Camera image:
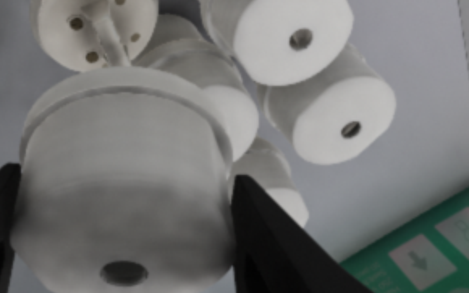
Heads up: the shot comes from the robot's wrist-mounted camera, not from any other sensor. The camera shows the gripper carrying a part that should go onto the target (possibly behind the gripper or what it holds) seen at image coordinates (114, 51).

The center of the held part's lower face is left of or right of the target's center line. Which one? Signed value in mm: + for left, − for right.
4.3
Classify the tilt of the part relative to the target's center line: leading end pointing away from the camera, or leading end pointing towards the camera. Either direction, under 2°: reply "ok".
towards
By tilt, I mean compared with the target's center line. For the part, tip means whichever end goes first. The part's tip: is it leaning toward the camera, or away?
toward
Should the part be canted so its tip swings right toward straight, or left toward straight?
Left
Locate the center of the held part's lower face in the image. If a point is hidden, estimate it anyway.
(126, 143)
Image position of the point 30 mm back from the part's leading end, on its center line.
(124, 267)
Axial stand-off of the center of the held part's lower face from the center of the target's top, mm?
41.1 mm
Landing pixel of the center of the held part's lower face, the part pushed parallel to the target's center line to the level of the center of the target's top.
(101, 53)
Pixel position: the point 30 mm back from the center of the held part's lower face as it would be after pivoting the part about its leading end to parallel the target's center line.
(157, 255)
